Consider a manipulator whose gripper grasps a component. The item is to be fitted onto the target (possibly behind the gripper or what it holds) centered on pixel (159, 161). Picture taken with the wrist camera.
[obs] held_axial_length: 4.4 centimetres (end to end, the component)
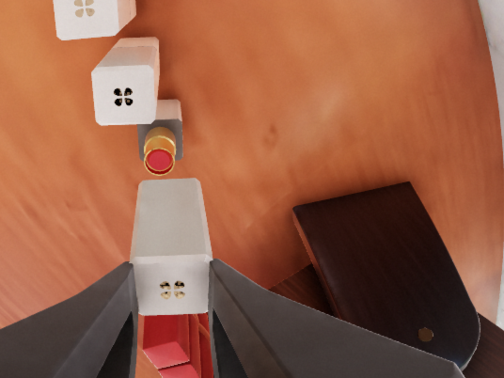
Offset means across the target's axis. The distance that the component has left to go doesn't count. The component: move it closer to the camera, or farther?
Closer
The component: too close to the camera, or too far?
Too far
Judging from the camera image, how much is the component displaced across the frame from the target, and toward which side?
5 mm toward the right
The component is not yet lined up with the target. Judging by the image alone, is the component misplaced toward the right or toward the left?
Toward the right
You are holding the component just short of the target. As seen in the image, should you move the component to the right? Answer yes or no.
No
